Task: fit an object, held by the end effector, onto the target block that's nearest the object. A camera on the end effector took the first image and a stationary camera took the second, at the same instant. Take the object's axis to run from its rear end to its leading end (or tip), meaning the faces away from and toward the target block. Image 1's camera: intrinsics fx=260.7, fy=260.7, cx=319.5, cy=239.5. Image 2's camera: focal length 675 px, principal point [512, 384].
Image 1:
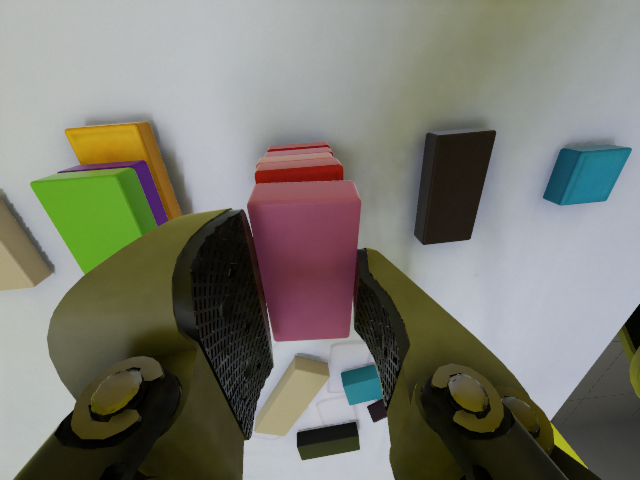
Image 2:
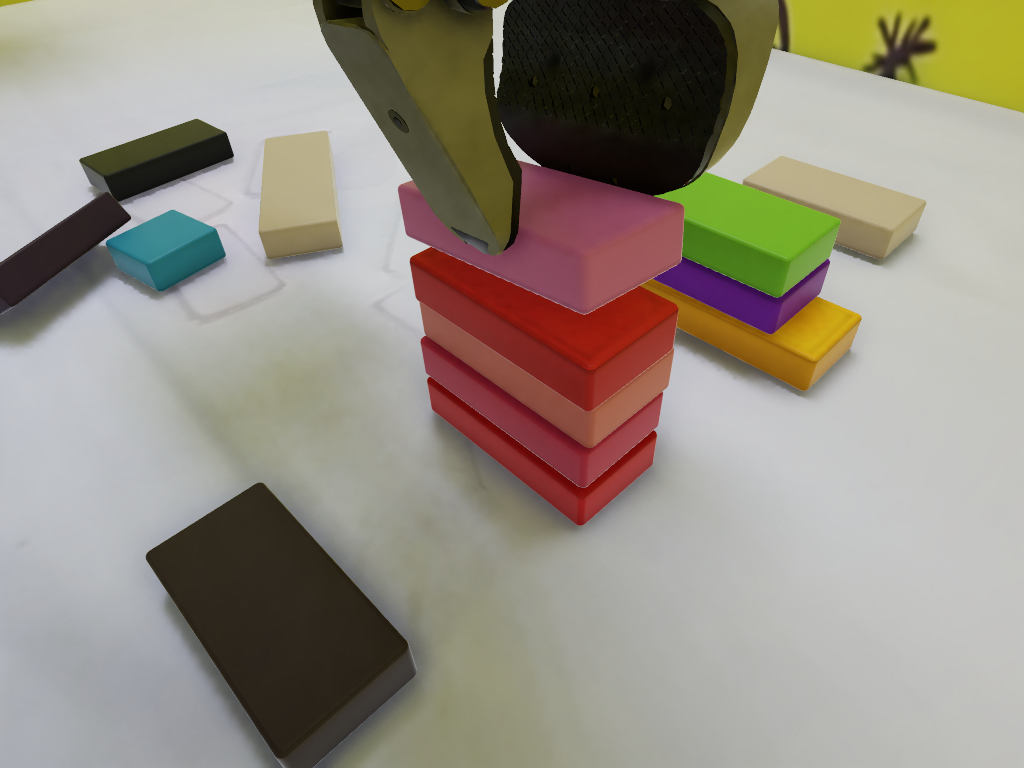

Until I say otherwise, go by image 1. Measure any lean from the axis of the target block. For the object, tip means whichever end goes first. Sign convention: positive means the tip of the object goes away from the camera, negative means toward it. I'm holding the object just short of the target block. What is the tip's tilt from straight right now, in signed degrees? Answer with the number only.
-7
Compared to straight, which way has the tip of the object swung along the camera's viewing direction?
Toward the camera
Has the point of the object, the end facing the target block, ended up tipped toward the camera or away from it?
Toward the camera
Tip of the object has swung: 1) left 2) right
2
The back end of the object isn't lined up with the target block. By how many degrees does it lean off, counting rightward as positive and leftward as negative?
-4°
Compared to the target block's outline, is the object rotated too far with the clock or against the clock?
with
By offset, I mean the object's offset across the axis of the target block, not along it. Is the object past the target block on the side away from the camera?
Yes
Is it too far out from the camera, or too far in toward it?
Too far out from the camera, 0.6 mm.
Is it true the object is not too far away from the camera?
No
